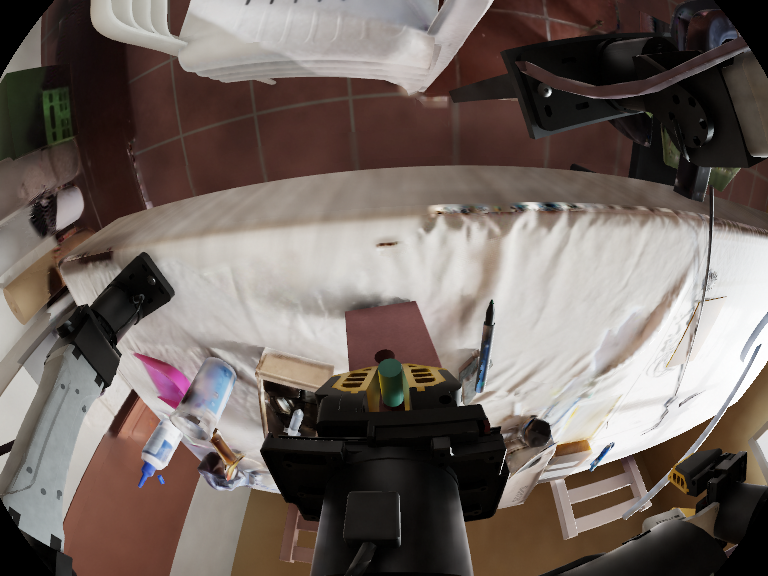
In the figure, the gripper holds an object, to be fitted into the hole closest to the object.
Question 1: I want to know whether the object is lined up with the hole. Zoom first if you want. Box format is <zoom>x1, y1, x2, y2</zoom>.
<zoom>330, 330, 430, 430</zoom>
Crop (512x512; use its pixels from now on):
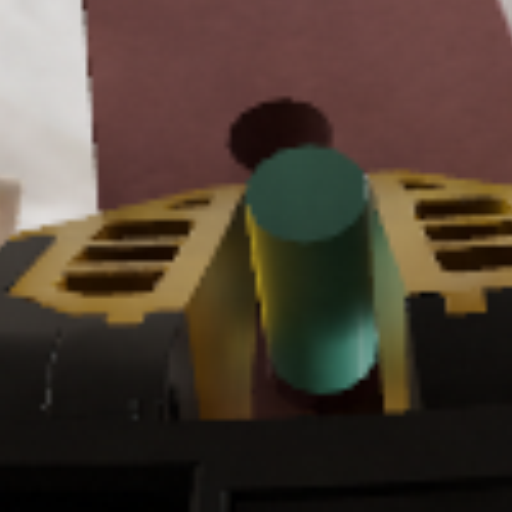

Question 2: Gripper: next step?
Swing the object's back end 4.2° farther from the camera, pivoting on its leading end. Then push it straight in.
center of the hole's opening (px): (327, 363)
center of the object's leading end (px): (322, 348)
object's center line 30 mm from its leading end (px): (310, 225)
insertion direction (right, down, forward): [0.08, 0.83, 0.55]
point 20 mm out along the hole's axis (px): (318, 278)
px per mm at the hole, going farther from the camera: 5.6
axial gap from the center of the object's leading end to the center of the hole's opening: 4.2 mm
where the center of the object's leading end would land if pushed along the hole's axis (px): (324, 365)
